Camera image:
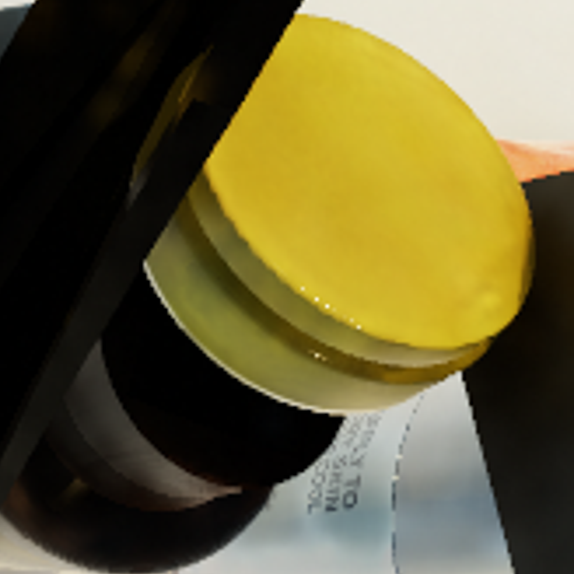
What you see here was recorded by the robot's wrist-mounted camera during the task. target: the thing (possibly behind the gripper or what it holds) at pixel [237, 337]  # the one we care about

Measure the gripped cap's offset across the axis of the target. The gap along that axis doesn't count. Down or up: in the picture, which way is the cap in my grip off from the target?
up

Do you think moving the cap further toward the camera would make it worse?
No

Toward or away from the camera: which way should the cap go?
Toward the camera

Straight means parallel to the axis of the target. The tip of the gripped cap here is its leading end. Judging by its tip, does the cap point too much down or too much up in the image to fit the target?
down

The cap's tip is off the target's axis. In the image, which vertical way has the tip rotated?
Down

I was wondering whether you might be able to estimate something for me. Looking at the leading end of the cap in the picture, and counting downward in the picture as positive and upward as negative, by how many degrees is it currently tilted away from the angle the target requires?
+12°
